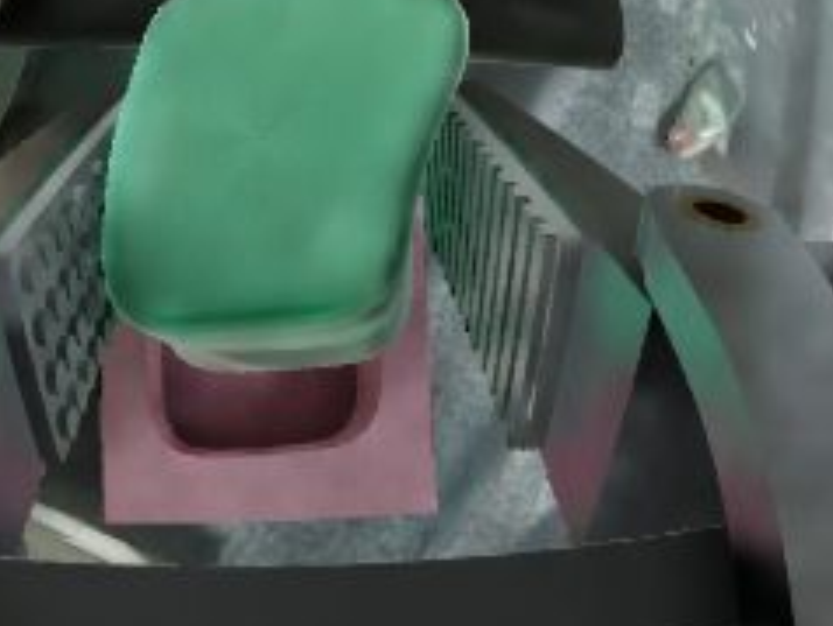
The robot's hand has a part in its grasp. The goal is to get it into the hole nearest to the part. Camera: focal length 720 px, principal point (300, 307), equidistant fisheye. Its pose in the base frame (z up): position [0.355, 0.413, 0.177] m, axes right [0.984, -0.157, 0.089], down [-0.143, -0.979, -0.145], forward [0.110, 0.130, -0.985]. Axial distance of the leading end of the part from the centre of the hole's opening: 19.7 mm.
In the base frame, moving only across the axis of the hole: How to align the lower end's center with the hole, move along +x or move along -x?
-x

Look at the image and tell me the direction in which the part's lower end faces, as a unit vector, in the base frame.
[0.09, 0.02, -1.00]

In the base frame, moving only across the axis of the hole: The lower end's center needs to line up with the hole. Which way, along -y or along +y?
-y

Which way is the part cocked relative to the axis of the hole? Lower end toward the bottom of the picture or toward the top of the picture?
Up

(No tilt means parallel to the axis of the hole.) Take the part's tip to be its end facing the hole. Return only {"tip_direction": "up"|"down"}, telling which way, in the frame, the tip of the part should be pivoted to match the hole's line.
{"tip_direction": "down"}

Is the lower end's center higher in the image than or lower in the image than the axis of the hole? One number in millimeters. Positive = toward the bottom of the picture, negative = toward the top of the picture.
-12.5

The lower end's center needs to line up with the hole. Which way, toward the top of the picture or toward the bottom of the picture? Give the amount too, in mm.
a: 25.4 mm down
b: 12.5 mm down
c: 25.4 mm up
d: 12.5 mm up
b

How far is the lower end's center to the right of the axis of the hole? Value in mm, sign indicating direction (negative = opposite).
2.5

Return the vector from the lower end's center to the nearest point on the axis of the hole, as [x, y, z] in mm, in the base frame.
[-4.4, -12.0, 0.0]

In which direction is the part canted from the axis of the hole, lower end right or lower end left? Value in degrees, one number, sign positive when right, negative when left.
5

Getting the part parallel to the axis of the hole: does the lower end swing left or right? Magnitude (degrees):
5 deg left
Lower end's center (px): (287, 224)
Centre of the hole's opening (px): (266, 317)
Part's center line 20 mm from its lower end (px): (285, 191)
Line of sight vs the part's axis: 13 deg
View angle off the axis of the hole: 8 deg
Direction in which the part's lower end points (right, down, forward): [-0.01, 0.11, 0.99]
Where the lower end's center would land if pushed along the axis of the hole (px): (280, 251)
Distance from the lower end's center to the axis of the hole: 12.8 mm
